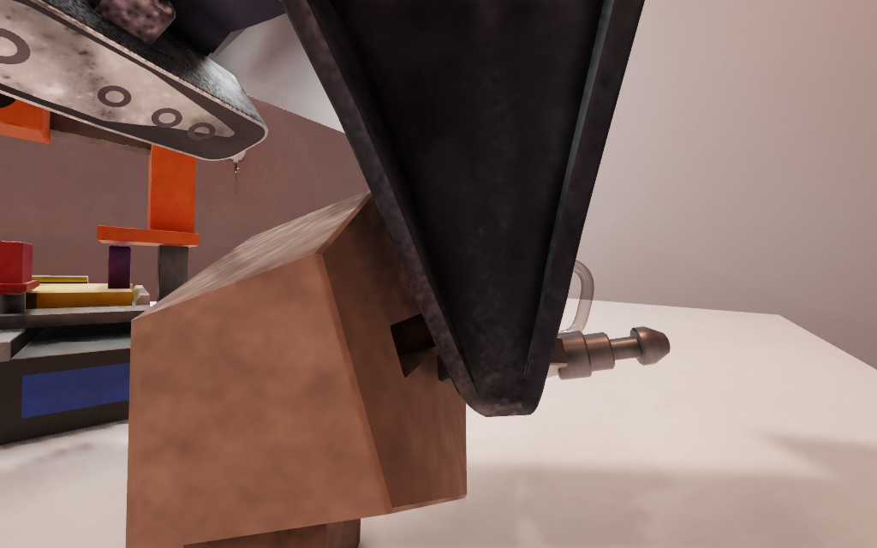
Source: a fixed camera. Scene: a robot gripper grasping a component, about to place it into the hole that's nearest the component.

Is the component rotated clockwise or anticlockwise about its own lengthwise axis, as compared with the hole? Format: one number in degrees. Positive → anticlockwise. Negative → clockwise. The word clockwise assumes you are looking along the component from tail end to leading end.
-24
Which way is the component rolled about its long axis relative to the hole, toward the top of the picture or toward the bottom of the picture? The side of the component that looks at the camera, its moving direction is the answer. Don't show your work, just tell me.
up
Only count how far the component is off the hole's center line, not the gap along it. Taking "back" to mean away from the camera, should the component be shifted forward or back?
forward
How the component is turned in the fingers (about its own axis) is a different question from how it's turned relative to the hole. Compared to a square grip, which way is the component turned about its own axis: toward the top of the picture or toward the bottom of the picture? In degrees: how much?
up, 25 degrees
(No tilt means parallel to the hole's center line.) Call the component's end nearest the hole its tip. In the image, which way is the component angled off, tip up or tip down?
Tip up
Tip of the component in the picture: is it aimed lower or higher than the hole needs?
higher
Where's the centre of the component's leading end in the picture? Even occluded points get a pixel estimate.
(444, 371)
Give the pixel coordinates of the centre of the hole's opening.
(420, 336)
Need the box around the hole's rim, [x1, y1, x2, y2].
[389, 309, 442, 378]
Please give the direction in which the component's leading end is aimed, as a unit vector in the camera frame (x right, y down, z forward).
[-0.95, 0.19, 0.24]
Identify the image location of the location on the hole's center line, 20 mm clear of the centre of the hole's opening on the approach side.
(529, 306)
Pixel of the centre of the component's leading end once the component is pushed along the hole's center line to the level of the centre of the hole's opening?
(434, 374)
